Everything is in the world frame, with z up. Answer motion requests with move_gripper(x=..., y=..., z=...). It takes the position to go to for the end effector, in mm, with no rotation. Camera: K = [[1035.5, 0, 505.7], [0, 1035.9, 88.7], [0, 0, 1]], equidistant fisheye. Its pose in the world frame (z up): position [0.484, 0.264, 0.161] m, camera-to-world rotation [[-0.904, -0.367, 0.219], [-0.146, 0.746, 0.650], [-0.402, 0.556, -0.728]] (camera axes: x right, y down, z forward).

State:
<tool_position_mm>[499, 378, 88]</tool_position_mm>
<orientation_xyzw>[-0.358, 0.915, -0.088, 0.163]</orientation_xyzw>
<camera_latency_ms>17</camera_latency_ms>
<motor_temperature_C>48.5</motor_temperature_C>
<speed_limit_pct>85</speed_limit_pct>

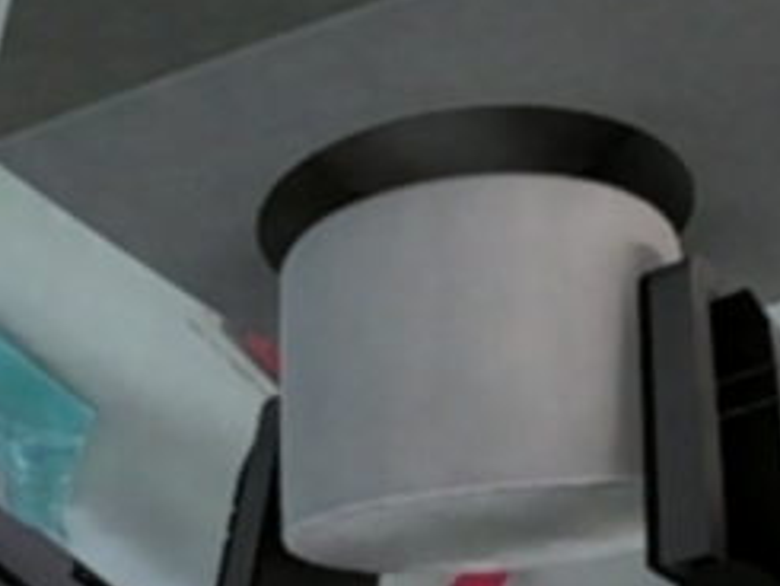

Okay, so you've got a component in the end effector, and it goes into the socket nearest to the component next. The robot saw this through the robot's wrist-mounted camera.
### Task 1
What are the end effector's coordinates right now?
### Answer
[499, 378, 88]
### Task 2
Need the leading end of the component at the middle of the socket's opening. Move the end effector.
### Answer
move_gripper(x=501, y=373, z=86)
